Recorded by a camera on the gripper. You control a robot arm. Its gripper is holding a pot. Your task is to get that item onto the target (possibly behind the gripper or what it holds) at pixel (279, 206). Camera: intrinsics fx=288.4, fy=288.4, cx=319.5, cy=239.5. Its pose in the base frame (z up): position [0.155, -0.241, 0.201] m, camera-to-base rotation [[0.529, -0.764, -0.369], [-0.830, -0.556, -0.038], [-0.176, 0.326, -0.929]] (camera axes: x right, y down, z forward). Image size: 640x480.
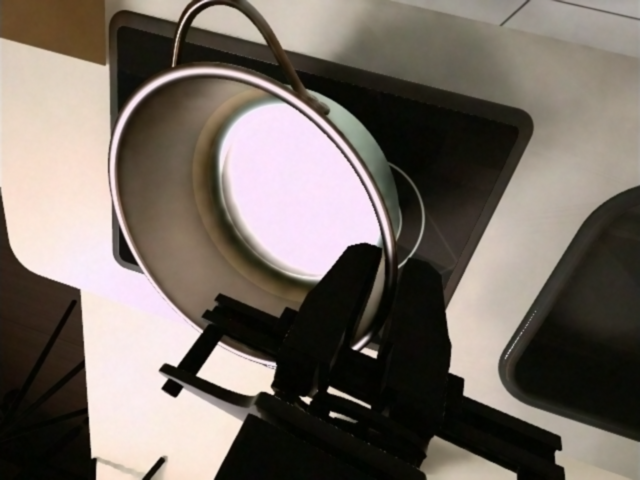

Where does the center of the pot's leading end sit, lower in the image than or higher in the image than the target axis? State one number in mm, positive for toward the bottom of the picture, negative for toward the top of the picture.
-14.7
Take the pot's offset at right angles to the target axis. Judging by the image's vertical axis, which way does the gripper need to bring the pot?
Down
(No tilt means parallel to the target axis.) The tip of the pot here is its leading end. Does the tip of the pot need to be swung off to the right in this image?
No.
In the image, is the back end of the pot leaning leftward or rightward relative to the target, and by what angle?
Leftward, 12°
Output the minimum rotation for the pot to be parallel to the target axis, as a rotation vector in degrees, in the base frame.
[5, 13, 0]
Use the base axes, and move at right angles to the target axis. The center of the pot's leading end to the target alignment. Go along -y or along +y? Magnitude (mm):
+y, 13.7 mm
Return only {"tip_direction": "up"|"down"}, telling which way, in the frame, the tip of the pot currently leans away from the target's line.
{"tip_direction": "up"}
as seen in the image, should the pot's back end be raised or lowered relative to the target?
it should be raised.
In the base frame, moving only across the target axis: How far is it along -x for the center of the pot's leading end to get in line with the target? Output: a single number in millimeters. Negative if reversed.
26.2
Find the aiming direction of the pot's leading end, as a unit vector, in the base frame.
[0.23, -0.09, -0.97]
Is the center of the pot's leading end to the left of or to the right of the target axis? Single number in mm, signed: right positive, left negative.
25.7
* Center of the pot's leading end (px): (293, 204)
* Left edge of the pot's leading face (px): (219, 194)
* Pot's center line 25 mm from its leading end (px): (269, 222)
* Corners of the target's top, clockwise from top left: (115, 23), (523, 127), (413, 356), (118, 259)
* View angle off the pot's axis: 34°
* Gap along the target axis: 54.5 mm
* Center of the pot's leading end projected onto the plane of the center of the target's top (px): (314, 187)
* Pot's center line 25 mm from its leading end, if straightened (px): (279, 215)
